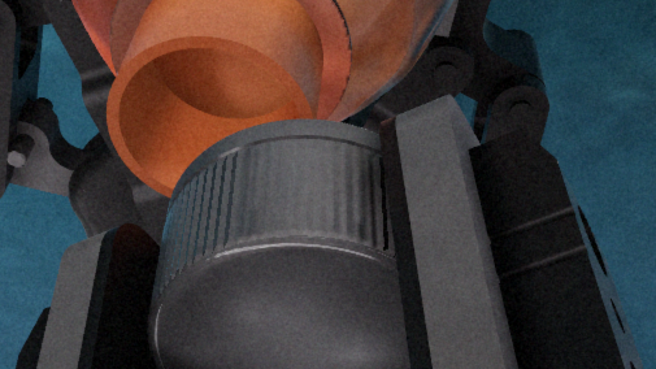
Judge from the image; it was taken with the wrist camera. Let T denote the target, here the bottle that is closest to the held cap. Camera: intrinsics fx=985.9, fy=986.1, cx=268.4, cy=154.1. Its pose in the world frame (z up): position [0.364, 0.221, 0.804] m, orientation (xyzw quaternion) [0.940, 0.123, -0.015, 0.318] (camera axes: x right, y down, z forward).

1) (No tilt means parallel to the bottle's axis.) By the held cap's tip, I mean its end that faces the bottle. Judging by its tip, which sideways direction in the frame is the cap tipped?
Left
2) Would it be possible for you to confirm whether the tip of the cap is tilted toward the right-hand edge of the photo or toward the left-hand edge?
It is tilted toward the left-hand edge.
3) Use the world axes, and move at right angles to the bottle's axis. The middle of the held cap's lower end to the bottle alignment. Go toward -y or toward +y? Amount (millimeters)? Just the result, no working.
-y, 0.8 mm
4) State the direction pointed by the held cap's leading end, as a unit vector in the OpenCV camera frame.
[0.05, -0.62, 0.78]
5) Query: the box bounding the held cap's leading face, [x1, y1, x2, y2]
[167, 117, 445, 323]
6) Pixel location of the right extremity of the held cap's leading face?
[442, 249]
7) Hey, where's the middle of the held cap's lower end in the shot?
[306, 229]
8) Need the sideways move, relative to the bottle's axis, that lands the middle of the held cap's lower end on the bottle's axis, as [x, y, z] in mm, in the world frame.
[-12.8, -0.8, 0.0]
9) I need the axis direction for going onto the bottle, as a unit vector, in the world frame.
[0.00, 0.00, -1.00]
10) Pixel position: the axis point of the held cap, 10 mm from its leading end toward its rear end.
[304, 298]
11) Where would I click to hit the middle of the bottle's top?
[209, 128]
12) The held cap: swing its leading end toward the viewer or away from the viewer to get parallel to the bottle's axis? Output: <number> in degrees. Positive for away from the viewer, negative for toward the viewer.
1
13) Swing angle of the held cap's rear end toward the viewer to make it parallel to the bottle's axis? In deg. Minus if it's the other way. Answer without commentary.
1
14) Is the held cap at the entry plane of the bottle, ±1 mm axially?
no
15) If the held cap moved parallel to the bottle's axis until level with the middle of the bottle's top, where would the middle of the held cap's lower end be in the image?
[315, 149]
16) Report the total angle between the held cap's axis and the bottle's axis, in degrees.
4 deg
